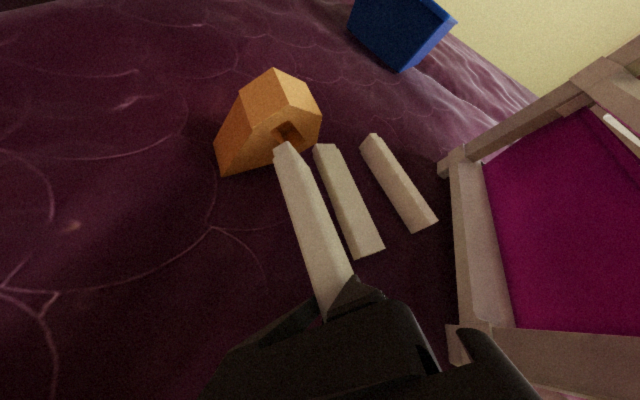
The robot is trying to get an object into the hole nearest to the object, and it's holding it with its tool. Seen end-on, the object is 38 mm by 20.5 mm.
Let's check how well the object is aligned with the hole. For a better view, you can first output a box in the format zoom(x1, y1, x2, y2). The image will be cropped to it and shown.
zoom(200, 70, 480, 350)
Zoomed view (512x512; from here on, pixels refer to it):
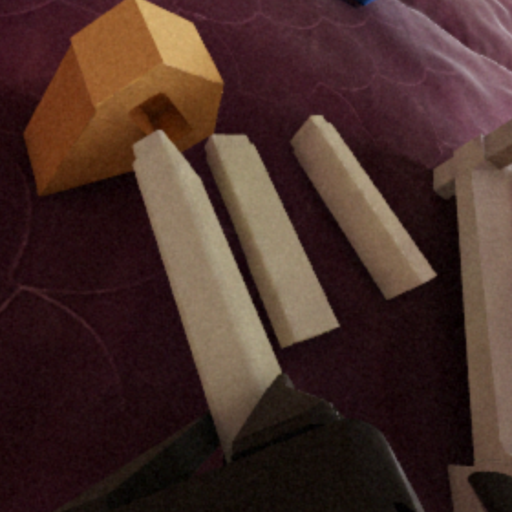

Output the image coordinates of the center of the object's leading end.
(163, 156)

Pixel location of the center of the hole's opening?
(162, 122)

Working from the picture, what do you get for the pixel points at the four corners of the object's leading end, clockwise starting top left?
(130, 146), (160, 128), (191, 166), (165, 180)

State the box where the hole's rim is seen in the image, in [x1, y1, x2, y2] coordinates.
[124, 89, 194, 149]

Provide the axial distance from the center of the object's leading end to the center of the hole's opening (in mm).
25.0 mm

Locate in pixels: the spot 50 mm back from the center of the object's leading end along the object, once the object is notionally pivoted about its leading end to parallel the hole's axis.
(198, 244)

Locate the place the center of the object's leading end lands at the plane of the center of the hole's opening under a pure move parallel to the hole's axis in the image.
(147, 118)

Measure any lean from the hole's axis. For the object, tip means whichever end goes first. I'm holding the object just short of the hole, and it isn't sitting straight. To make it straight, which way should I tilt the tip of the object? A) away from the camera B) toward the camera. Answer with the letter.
B

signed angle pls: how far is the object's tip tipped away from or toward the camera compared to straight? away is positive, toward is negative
+7.4°

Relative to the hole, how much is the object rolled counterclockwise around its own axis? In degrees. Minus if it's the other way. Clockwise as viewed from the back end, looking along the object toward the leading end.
-1.1

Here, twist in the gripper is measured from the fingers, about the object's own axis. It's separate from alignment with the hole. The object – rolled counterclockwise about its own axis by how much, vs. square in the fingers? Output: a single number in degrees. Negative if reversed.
-1.4

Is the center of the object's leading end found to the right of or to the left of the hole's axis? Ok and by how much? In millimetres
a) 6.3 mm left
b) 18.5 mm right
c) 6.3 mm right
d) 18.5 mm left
a

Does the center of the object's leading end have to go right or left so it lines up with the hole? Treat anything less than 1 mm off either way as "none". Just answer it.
Right

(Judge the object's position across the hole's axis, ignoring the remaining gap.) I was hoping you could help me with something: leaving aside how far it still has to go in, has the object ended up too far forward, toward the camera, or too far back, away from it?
forward

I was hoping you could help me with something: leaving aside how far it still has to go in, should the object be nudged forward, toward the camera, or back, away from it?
back

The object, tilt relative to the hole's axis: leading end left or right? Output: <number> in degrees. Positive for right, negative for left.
1.0

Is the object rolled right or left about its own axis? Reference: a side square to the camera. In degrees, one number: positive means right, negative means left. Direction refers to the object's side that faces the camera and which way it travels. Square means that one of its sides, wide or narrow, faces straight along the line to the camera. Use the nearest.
-15.4
